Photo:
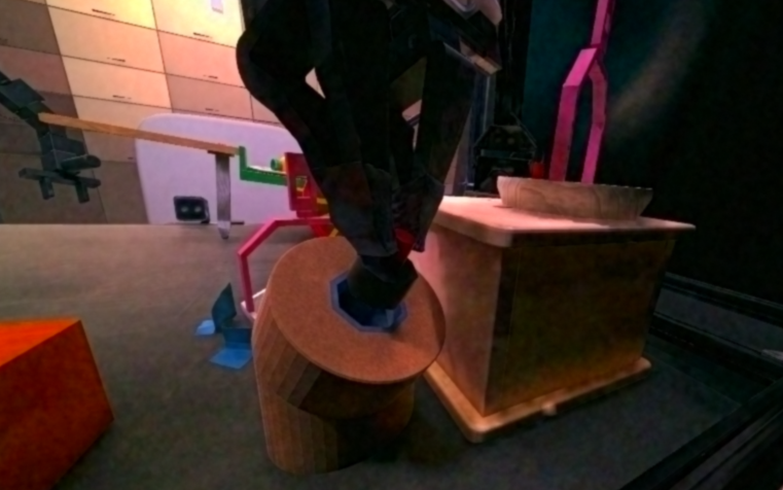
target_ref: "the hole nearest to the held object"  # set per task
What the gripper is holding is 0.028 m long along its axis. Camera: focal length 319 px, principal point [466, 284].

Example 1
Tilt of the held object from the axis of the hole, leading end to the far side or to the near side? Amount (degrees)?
near side, 6.3 deg
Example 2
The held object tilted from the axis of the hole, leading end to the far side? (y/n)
no
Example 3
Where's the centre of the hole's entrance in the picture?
[370, 299]
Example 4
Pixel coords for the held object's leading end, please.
[376, 288]
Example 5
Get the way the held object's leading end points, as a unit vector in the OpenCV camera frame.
[-0.52, 0.71, 0.47]
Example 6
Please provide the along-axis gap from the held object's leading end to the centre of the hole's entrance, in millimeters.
7.3 mm
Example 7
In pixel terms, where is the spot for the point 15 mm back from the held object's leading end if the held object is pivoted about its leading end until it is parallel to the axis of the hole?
[391, 265]
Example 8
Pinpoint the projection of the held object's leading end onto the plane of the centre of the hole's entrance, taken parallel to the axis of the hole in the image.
[369, 299]
